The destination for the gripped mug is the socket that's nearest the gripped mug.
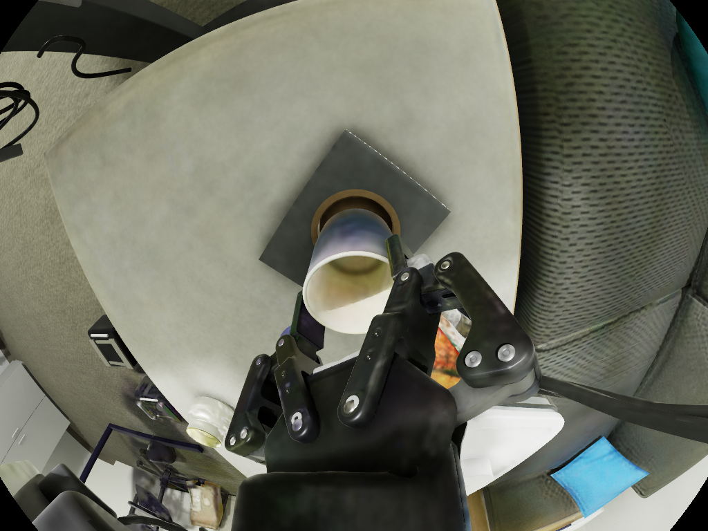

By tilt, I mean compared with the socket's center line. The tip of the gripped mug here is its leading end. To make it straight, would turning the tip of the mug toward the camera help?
No
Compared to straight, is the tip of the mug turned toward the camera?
Yes
